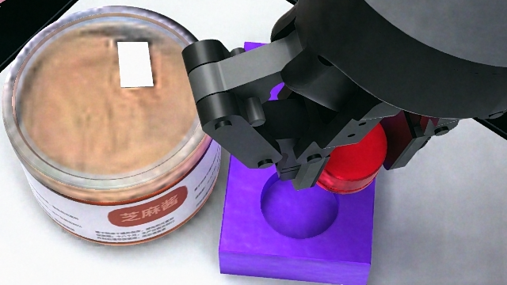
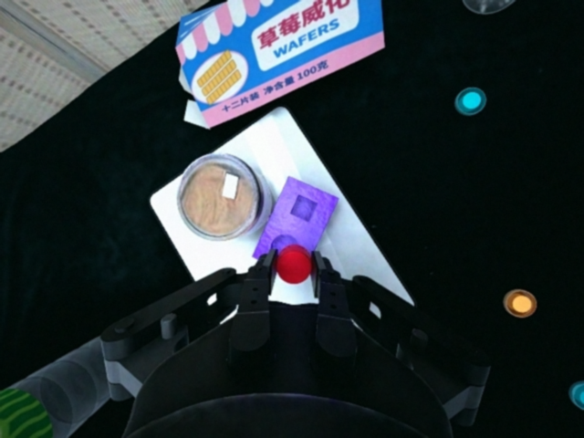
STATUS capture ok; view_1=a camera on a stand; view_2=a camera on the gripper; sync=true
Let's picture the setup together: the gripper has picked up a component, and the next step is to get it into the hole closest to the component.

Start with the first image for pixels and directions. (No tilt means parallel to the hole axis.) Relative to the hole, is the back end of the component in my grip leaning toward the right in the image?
Yes
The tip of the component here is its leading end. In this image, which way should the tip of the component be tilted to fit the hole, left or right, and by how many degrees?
Right, 8 degrees
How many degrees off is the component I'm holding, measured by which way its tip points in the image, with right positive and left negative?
-8°
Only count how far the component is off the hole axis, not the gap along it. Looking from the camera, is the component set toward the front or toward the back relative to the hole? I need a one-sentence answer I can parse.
It is set toward the back.
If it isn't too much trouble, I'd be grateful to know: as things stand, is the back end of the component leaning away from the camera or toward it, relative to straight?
Toward
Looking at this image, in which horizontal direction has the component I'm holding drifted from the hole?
To the right.
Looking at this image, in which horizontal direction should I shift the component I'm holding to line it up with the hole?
To the left.
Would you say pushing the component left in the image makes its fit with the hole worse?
No
